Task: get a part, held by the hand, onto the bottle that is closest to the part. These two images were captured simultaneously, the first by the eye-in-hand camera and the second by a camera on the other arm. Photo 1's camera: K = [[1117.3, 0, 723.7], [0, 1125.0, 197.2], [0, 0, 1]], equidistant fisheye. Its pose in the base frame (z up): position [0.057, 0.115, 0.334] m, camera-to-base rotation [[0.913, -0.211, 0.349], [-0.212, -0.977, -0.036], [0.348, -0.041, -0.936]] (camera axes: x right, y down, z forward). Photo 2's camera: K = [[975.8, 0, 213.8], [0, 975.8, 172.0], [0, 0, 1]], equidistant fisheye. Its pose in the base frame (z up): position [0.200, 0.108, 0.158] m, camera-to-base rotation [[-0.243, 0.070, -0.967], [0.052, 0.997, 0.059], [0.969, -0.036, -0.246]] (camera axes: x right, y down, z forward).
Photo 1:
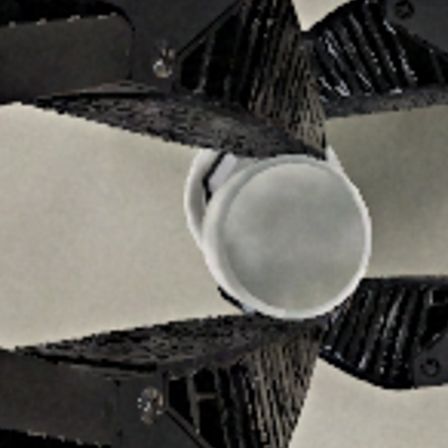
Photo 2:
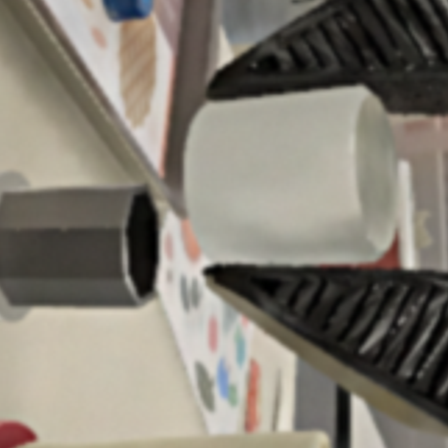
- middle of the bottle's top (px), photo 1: (254, 190)
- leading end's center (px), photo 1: (271, 236)
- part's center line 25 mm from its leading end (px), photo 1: (294, 237)
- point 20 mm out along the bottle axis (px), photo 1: (247, 184)
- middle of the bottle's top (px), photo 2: (143, 245)
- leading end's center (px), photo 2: (221, 185)
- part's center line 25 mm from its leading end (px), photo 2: (370, 173)
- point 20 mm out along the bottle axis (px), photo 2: (259, 243)
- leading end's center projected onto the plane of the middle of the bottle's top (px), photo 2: (135, 188)
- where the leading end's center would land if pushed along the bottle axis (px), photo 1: (275, 236)

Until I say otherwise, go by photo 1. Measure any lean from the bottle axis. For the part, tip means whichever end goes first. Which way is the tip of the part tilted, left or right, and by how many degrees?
Left, 11 degrees

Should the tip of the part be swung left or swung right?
It should be swung right.

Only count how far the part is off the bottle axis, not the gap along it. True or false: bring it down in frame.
False

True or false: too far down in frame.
True
